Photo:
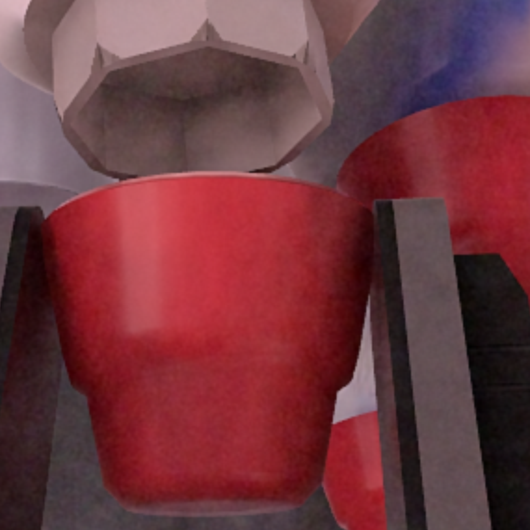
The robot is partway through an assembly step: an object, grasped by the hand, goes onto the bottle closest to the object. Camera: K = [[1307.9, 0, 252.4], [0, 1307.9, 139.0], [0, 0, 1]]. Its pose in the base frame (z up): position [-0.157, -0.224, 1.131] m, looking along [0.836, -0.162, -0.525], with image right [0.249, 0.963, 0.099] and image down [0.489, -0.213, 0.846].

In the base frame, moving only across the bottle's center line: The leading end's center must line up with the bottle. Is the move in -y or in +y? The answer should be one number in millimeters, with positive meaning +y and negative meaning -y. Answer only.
1.7

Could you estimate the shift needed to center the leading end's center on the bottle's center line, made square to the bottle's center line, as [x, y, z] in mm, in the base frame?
[-7.5, 1.7, 0.0]

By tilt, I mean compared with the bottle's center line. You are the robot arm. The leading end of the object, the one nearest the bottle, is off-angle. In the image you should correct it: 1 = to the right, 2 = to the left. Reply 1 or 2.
2

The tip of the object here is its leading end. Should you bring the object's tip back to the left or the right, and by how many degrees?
The left, 4°

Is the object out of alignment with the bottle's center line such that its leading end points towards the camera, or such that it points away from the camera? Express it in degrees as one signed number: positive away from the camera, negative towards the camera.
-10

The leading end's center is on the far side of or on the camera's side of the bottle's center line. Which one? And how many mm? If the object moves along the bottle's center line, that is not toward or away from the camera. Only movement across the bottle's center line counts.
Far side, 7.7 mm
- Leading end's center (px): (210, 227)
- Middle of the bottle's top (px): (198, 121)
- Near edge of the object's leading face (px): (202, 167)
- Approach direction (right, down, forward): [-0.10, -0.85, 0.52]
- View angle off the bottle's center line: 57°
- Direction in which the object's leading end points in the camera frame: [-0.02, -0.93, 0.37]
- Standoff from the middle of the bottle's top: 8.2 mm
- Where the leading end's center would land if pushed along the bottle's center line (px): (203, 159)
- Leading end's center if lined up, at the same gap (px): (205, 190)
